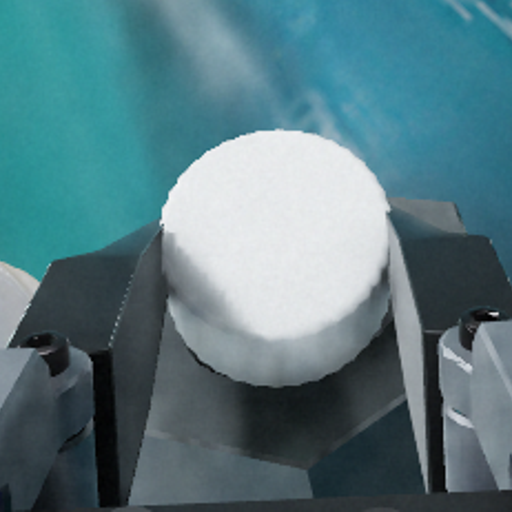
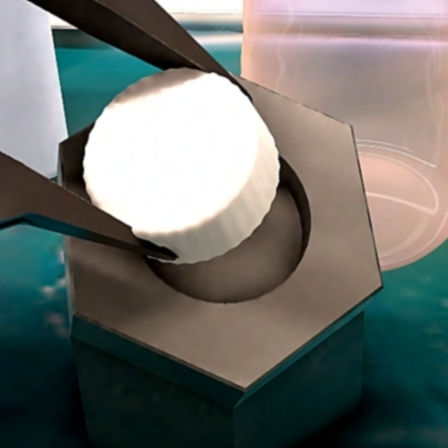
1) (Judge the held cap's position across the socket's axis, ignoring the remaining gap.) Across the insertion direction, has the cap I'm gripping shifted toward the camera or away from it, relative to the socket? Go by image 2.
It has shifted away from the camera.
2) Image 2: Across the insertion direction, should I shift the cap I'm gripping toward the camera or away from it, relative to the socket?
I should shift it toward the camera.
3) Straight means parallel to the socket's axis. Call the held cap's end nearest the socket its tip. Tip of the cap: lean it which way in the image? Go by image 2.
Left
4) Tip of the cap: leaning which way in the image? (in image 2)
Right
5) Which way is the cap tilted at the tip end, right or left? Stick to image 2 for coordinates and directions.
Right
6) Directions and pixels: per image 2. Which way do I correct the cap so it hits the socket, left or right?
right
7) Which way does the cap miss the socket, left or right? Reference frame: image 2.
left
